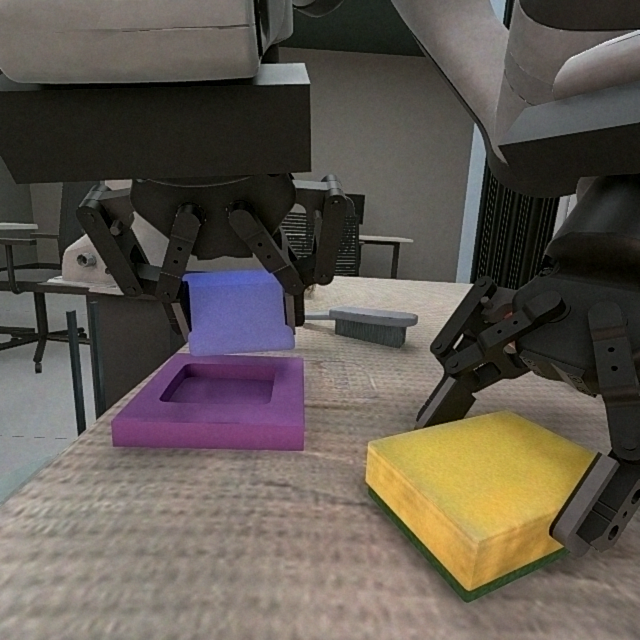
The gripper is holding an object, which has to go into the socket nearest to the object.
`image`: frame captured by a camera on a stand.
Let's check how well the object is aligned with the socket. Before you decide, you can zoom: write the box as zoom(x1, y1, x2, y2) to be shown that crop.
zoom(130, 210, 400, 480)
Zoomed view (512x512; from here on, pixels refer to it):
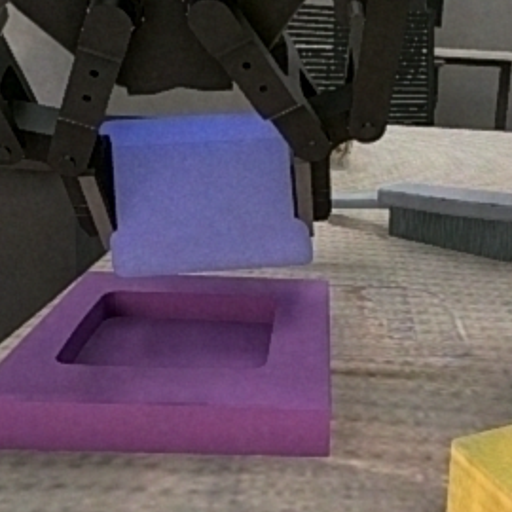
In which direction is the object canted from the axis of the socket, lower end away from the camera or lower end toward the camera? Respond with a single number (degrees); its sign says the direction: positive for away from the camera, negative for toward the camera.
-19
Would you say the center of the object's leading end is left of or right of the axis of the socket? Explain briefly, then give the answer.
Lower end at [222, 270], socket at [176, 325]
Gap along the axis ≈ 18.4 mm
Pushed straight in, it lands at [222, 314]
Its miss has a component of 45.4 px right
Scale that way ≈ 2.62 px/mm
Offset = 45.4 / 2.62 = 17.3 mm
So: right
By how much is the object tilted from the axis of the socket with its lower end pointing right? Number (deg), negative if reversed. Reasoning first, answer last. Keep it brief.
Lower end at [222, 270]
50 mm back along its center line: [215, 144]
If it were straight, that would be at [224, 144]
The difference has a component of 7.8 px left
At about 2.63 px/mm, that's 7.8 / 2.63 = 3.0 mm
Its back end leans asin(3.0 / 50) = 3° that way, so its lower end points right
So: 3
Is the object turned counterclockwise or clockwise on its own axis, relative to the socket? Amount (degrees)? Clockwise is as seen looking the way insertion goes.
0°
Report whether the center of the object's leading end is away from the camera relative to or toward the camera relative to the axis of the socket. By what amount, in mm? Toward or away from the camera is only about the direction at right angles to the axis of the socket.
10.1 mm away
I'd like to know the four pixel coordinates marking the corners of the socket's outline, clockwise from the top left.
[106, 289], [278, 296], [265, 371], [45, 364]
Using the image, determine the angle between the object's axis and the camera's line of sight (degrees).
90
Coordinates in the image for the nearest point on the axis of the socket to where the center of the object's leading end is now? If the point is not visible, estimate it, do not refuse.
[176, 279]
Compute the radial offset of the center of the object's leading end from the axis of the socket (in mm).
20.1
